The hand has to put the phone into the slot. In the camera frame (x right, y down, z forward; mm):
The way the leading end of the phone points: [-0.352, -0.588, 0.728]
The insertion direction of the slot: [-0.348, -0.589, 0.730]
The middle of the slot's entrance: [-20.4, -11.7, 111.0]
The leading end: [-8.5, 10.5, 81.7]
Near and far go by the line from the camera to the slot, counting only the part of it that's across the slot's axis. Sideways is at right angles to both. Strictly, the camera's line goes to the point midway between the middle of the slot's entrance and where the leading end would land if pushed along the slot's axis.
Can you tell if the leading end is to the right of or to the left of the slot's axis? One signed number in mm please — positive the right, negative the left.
-1.4
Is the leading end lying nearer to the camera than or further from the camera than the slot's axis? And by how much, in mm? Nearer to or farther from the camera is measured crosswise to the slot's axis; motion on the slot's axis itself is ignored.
nearer, 1.5 mm
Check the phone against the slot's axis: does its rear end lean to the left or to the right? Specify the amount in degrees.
right, 0.2 degrees
